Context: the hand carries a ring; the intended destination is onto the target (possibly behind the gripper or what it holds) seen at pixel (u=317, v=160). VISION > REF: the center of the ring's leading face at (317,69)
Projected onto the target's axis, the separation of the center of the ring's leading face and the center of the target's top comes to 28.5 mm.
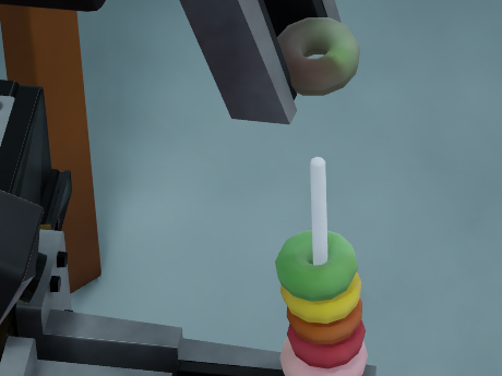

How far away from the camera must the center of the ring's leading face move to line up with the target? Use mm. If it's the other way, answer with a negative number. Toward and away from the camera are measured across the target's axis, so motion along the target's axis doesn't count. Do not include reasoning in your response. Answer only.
+2.5
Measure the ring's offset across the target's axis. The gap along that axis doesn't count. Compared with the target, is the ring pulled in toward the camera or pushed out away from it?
Pulled in
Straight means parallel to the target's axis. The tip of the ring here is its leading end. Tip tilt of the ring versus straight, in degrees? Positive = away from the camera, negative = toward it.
+4°
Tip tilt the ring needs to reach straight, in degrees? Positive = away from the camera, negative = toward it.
-4°
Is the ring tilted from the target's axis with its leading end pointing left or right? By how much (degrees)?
Right, 5°
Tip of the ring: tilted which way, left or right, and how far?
5° to the right
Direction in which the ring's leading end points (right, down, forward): [0.10, 0.63, 0.77]
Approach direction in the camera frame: [0.01, 0.69, 0.73]
